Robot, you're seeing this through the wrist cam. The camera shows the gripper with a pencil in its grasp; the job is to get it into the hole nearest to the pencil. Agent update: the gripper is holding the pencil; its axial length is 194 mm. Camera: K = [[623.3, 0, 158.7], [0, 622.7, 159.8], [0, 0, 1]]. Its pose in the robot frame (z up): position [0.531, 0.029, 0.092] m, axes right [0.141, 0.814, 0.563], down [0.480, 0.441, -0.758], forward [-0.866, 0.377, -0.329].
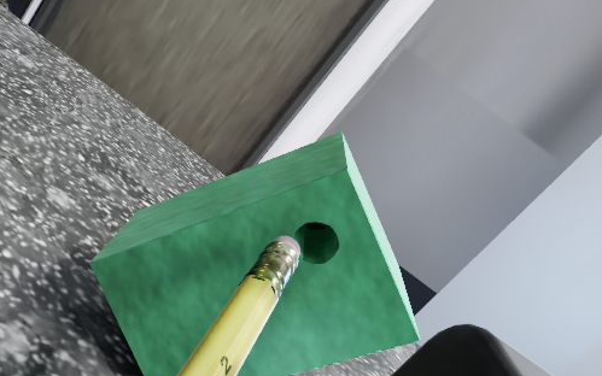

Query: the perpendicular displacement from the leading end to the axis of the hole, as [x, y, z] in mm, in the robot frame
[2.2, 4.2, 3.4]
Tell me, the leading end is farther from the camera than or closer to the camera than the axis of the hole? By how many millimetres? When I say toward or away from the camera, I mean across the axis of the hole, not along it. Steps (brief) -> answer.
Leading end at (286, 247), hole at (315, 243)
Gap along the axis ≈ 4.3 mm
Pushed straight in, it lands at (287, 240)
Its miss has a component of 1.0 px farther from the camera
Scale that way ≈ 4.35 px/mm
Offset = 1.0 / 4.35 = 0.2 mm
=> farther, 0.2 mm
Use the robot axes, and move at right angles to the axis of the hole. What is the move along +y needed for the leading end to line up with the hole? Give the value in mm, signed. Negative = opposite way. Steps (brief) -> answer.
Move right ≈ 5.9 mm, along [0.38, 0.74, 0.55]
Move farther from the camera ≈ -0.2 mm, along [0.25, 0.49, -0.83]
y: 5.9 × 0.74 + -0.2 × 0.49 = 4.3 mm
=> 4.3
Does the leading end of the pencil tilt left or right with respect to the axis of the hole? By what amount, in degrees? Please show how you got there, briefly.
Leading end at (286, 247)
30 mm back along its center line: (240, 321)
If it were straight, that would be at (276, 312)
The difference has a component of 35.9 px left
At about 6.05 px/mm, that's 35.9 / 6.05 = 5.9 mm
Its tail end leans asin(5.9 / 30) = 11° that way, so its leading end points right
=> right, 11°
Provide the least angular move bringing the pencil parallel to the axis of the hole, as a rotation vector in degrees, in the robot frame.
[-5, -10, 6]
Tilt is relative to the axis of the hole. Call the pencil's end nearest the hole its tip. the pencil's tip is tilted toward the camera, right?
yes
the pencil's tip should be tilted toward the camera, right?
no
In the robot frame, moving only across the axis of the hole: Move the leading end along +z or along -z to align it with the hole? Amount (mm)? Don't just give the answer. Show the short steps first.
Move right ≈ 5.9 mm, along [0.38, 0.74, 0.55]
Move farther from the camera ≈ -0.2 mm, along [0.25, 0.49, -0.83]
z: 5.9 × 0.55 + -0.2 × -0.83 = 3.4 mm
=> +z, 3.4 mm
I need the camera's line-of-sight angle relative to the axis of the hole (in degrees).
20°
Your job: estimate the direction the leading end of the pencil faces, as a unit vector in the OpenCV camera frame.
[0.44, -0.30, 0.85]
